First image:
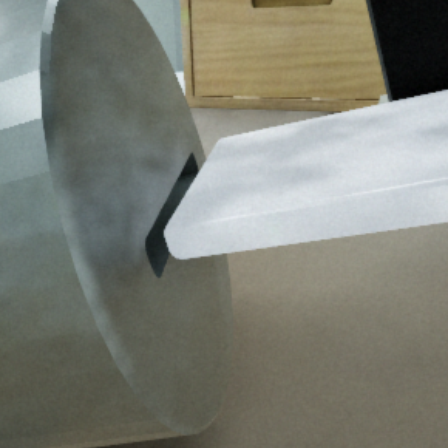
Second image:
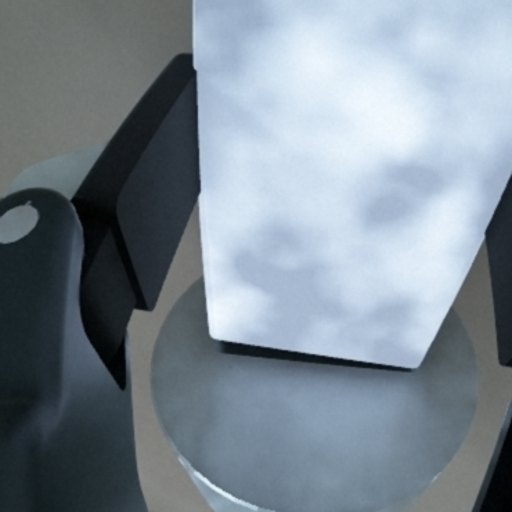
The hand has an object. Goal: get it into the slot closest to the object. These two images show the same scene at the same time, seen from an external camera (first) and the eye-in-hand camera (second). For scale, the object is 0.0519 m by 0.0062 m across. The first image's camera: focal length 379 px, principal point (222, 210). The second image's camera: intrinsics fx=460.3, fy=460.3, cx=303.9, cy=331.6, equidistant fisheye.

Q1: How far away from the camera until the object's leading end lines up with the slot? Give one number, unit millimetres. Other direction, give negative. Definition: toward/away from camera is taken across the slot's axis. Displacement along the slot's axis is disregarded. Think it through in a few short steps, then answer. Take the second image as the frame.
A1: The second image: leading end at (315, 347), slot at (316, 351)
The first image: leading end at (199, 183), slot at (180, 197)
Let g be the gap along the axis, d the offset away from the second image's camera, and s the offset to the right in the second image
s ≈ -0.2 mm
In the second image it looks 1.1 mm out along the axis: 0.56 g + 0.83 d = 1.1
In the first image it looks 4.5 mm out along the axis: 0.96 g + 0.1 d - 0.24 s = 4.5
Solving: g = 4.8 mm, d = -1.9 mm
Final answer: 1.9
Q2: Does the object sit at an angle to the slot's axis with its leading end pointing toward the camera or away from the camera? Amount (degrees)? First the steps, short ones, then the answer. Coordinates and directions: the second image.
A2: If it were straight, the object would be seen about 35° from end-on
It's seen about 36° from end-on
Its back end leans 36 - 35 = 1° away from the camera, so its leading end points toward the camera
Final answer: toward, 1°
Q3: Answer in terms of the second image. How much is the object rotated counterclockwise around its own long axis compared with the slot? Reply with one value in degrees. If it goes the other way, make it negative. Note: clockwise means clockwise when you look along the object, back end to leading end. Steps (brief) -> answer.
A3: Across its leading end, its midline runs from (211, 331) to (417, 362)
Matched to the slot, that would run from (211, 331) to (417, 362)
So it's rolled about 0°
Final answer: 0
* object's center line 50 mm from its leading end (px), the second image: (352, 170)
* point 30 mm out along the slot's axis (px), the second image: (321, 268)
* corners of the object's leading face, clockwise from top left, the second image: (214, 322), (417, 352), (418, 372), (208, 341)
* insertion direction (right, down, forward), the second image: [-0.01, 0.60, 0.80]
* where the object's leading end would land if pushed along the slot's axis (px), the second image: (314, 358)
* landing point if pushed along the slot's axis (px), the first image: (177, 189)
